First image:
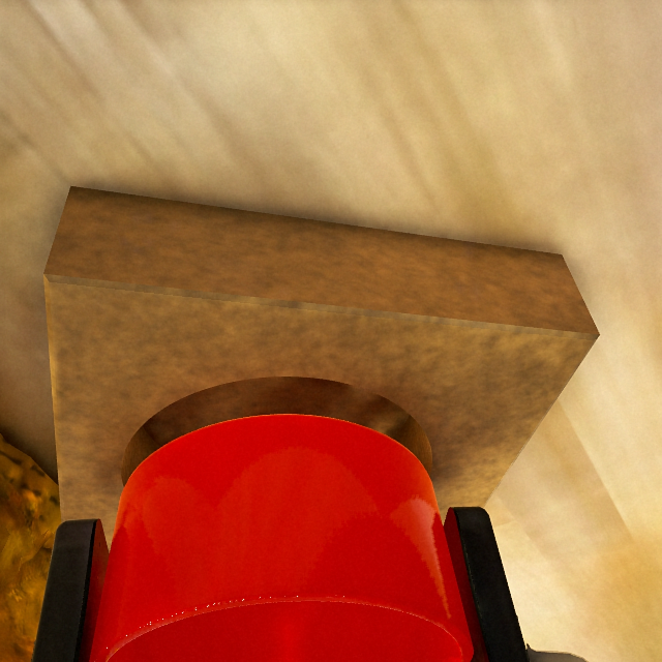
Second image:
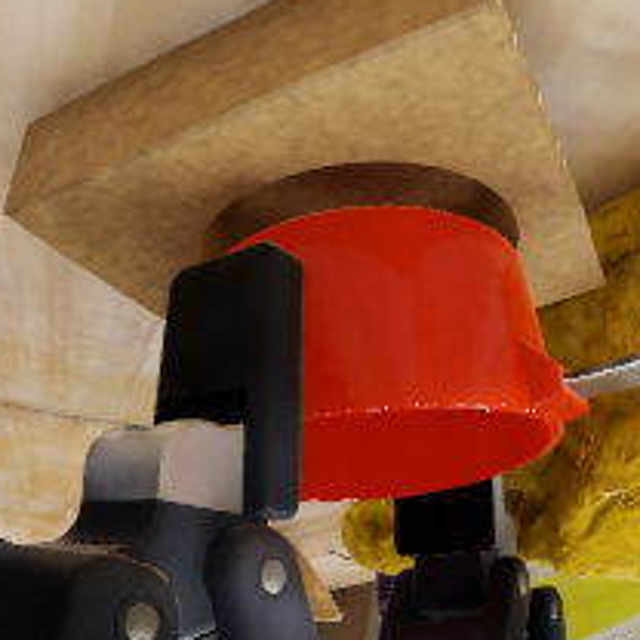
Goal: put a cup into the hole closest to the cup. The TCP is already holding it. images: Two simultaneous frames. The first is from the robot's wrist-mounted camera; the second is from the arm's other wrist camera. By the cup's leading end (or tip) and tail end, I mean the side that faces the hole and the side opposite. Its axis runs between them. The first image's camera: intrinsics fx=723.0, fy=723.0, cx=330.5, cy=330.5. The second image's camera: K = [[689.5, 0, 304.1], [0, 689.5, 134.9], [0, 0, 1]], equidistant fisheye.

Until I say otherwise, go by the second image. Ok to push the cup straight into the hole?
Yes. It's lined up and straight, so push it straight in.

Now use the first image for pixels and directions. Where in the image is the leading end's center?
(279, 505)

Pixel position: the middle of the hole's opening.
(279, 478)

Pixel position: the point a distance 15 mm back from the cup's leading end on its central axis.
(281, 577)

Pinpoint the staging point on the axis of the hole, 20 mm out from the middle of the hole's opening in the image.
(282, 571)

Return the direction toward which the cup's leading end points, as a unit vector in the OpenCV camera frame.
[-0.08, -0.70, 0.71]

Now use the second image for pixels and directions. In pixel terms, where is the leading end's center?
(362, 294)

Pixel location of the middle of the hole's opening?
(359, 264)

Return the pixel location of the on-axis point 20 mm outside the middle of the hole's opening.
(368, 360)

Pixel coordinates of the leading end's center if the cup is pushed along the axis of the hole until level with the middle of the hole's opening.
(359, 265)

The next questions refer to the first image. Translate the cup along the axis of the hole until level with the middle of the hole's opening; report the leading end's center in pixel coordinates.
(278, 478)

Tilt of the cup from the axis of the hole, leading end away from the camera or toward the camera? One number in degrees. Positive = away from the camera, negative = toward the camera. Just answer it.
0
